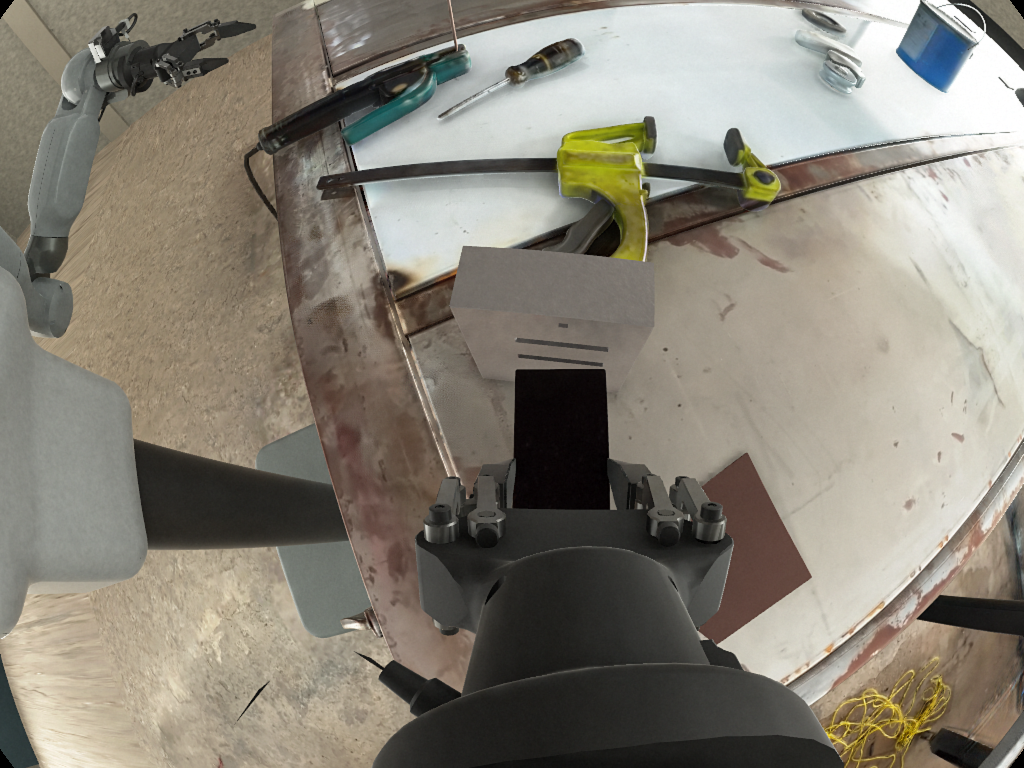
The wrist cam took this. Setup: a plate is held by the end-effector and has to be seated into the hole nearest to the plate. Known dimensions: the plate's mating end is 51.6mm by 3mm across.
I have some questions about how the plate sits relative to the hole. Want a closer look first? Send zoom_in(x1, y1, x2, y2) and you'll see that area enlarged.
zoom_in(410, 300, 710, 600)
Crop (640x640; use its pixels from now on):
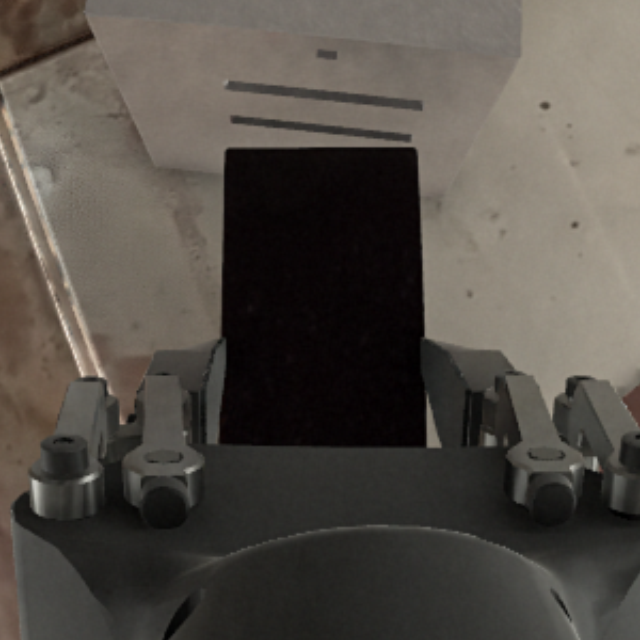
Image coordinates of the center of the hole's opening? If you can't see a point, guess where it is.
(323, 95)
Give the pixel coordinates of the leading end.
(321, 148)
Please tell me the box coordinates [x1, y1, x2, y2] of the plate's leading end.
[224, 146, 417, 151]
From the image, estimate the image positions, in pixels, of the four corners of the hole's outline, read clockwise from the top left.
(222, 80), (425, 101), (422, 110), (224, 90)
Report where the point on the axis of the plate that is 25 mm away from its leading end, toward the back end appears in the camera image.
(322, 239)
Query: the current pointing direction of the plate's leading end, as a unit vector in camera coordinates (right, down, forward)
[0.02, -0.95, 0.31]
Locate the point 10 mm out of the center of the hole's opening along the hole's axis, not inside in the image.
(320, 129)
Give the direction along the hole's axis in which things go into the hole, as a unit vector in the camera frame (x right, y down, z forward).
[0.14, -0.95, 0.28]
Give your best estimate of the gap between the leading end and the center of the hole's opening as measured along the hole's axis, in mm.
16.4
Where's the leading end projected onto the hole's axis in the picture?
(317, 151)
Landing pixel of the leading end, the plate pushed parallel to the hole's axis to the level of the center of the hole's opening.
(327, 92)
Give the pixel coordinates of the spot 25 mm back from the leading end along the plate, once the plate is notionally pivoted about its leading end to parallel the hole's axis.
(311, 239)
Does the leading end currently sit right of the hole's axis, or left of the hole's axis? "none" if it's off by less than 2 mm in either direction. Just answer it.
none
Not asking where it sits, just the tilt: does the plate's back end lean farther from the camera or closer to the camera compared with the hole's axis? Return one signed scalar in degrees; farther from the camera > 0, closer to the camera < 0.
-1
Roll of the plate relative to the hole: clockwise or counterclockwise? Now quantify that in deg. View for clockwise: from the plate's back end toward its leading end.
0 degrees
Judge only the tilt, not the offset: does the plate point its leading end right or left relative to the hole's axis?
left
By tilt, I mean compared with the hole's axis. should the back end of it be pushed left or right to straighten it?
left
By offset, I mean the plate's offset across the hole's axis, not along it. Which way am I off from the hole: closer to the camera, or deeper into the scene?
Closer to the camera.
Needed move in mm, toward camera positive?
-2.5 mm
